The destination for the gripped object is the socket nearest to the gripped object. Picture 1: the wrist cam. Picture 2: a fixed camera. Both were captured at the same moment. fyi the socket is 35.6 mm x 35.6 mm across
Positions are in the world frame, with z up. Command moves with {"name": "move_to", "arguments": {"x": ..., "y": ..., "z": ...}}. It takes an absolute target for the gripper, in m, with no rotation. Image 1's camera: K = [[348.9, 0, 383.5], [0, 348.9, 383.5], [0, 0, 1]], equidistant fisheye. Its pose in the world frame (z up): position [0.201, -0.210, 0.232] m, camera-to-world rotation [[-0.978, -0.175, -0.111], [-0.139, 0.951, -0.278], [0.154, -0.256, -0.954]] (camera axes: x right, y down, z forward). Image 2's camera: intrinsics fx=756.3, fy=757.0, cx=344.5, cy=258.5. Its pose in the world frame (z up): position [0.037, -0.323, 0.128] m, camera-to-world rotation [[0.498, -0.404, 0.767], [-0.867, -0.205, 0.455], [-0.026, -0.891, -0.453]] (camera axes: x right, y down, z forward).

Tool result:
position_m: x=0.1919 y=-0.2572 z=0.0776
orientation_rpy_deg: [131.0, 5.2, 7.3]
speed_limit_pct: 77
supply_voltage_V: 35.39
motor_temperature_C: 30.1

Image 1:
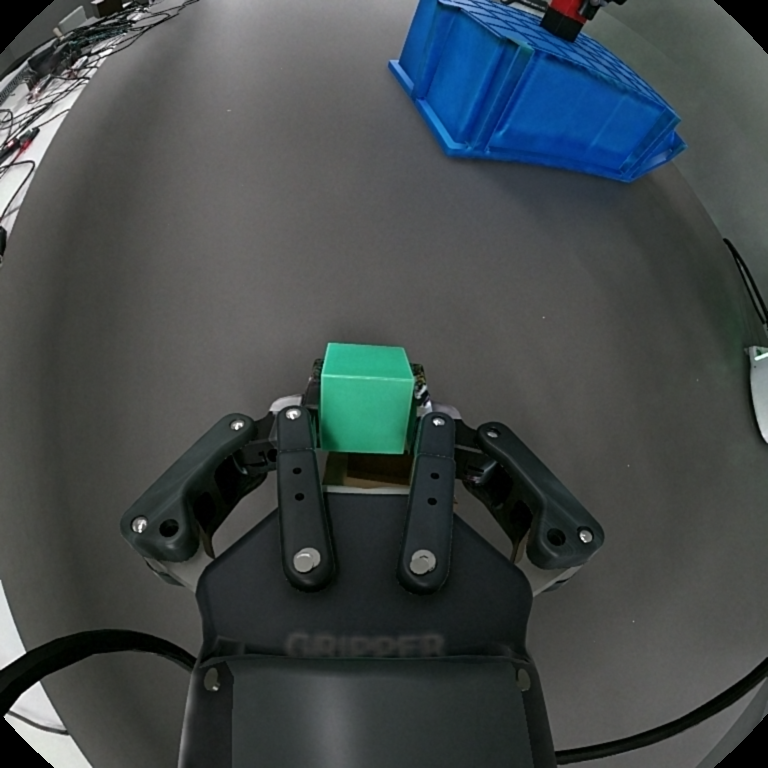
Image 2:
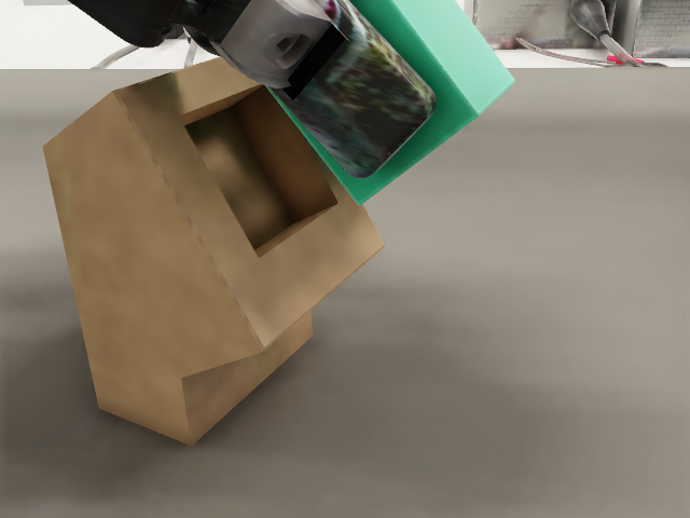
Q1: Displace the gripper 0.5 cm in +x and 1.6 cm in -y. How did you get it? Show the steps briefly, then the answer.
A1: Now at x=0.1919 y=-0.2572 z=0.0776
Move by x=0.0050 y=-0.0160 z=0.0000
x: 0.1919 + 0.0050 = 0.1969
y: -0.2572 - 0.0160 = -0.2732
z: 0.0776 + 0.0000 = 0.0776
Answer: {"name": "move_to", "arguments": {"x": 0.1969, "y": -0.2732, "z": 0.0776}}
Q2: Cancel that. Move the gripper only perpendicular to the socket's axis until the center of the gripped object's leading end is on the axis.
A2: {"name": "move_to", "arguments": {"x": 0.1779, "y": -0.2568, "z": 0.0782}}
